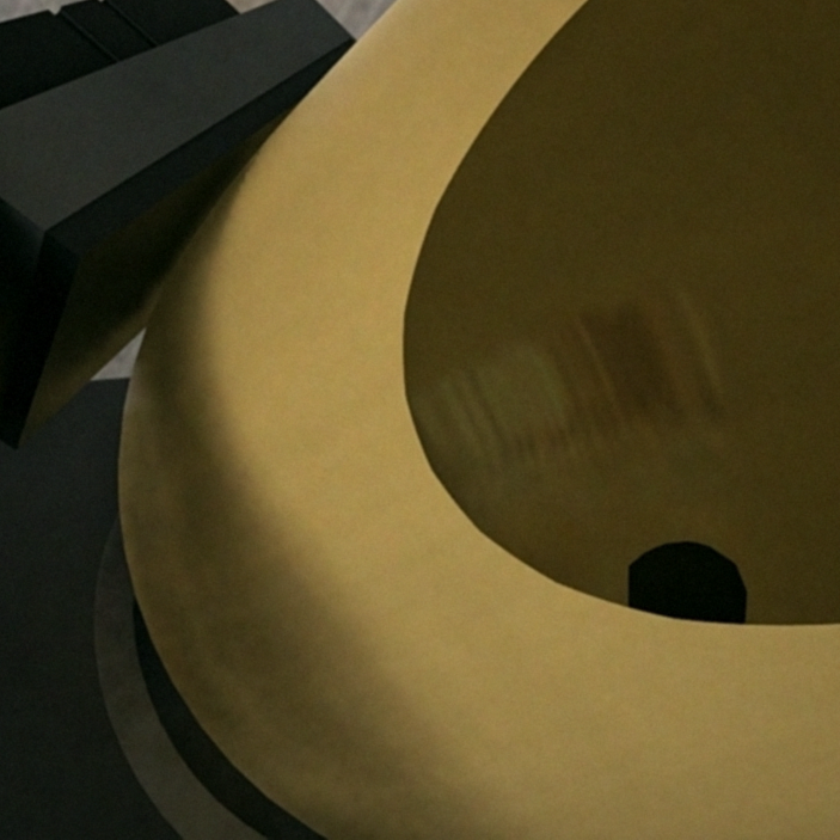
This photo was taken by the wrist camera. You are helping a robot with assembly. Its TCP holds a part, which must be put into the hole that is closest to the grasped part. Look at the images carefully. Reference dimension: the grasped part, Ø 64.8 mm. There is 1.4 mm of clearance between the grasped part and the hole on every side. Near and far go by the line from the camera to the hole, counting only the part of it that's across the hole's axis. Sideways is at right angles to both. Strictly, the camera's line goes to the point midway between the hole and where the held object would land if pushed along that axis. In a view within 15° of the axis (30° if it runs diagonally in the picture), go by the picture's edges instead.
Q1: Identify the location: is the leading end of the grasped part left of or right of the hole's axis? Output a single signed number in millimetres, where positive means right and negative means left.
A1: -5.4

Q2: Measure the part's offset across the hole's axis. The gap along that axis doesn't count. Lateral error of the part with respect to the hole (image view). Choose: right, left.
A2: Left

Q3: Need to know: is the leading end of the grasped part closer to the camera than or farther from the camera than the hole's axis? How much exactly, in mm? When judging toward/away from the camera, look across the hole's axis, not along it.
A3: Farther, 0.5 mm

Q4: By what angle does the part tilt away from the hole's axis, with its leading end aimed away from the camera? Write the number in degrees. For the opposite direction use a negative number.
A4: 18
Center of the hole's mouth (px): (373, 580)
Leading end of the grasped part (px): (373, 521)
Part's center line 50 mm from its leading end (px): (616, 370)
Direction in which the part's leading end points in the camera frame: [-0.37, 0.42, 0.83]
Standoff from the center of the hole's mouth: 10.2 mm
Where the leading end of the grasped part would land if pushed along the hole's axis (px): (348, 556)
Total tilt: 20 deg
